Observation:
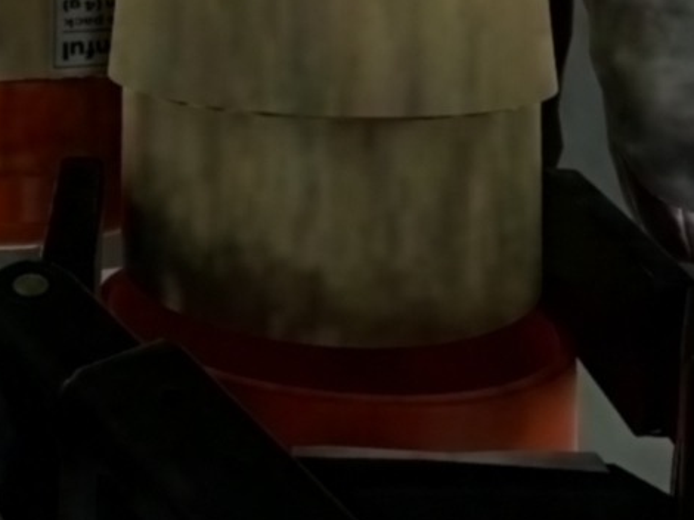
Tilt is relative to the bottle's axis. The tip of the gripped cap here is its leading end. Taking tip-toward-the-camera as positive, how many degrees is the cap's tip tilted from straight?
-5 degrees
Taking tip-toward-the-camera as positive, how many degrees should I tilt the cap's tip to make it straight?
5 degrees
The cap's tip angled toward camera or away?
away
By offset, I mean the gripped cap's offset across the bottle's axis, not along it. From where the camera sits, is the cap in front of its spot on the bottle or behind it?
in front
